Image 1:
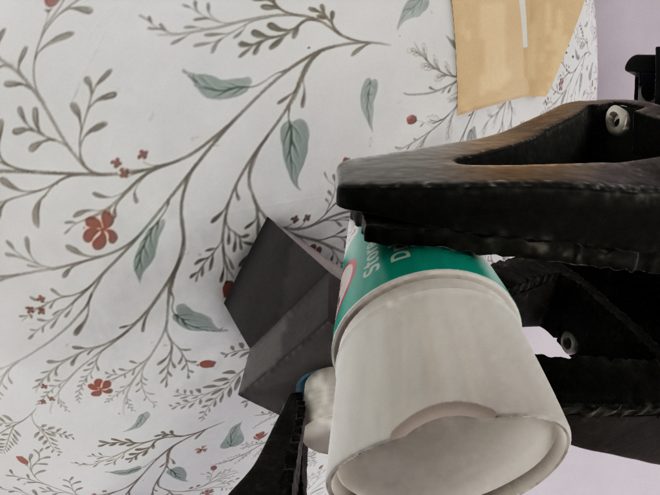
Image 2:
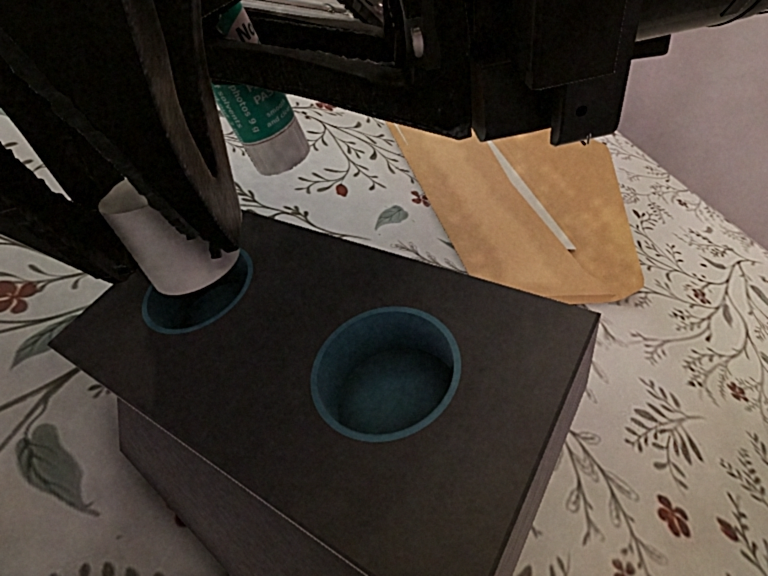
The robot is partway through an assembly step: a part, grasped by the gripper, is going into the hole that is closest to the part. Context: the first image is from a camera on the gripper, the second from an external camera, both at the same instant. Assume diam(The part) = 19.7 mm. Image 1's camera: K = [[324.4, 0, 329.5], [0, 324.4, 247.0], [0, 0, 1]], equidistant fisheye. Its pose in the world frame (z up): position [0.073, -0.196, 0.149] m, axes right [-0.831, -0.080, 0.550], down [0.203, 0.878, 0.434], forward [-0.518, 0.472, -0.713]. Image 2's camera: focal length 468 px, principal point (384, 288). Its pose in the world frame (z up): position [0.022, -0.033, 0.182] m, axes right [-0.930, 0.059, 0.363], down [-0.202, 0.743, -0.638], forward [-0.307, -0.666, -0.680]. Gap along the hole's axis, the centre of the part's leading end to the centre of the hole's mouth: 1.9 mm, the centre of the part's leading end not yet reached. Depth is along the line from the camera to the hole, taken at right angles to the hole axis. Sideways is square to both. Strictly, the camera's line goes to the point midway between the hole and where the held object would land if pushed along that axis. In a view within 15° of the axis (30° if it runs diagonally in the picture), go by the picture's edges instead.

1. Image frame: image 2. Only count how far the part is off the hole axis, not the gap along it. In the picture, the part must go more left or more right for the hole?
More left

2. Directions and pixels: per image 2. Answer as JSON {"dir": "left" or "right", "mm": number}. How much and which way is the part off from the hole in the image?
{"dir": "right", "mm": 2.7}

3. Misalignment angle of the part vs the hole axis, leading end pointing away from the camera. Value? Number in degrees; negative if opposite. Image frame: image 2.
-6

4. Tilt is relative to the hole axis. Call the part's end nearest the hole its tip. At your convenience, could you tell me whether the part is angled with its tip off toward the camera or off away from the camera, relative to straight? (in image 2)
Toward

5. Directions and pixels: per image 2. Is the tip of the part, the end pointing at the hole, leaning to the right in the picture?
No

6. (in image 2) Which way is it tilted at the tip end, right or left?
left

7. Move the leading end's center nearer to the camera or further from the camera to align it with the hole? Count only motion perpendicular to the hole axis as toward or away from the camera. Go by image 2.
Nearer

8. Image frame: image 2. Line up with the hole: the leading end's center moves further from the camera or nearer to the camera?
Nearer
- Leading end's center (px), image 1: (334, 388)
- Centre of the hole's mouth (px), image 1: (333, 391)
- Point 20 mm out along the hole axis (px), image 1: (333, 442)
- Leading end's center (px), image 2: (197, 265)
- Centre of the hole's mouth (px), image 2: (197, 285)
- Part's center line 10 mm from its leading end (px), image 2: (174, 228)
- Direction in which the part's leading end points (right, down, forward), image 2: [0.23, 0.73, 0.64]
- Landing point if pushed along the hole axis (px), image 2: (201, 270)
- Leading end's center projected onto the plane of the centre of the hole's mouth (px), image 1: (334, 383)

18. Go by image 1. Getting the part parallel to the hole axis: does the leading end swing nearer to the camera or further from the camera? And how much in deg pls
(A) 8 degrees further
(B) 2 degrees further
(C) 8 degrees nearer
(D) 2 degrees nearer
C

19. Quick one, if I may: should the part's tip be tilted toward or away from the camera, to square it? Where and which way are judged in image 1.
Toward
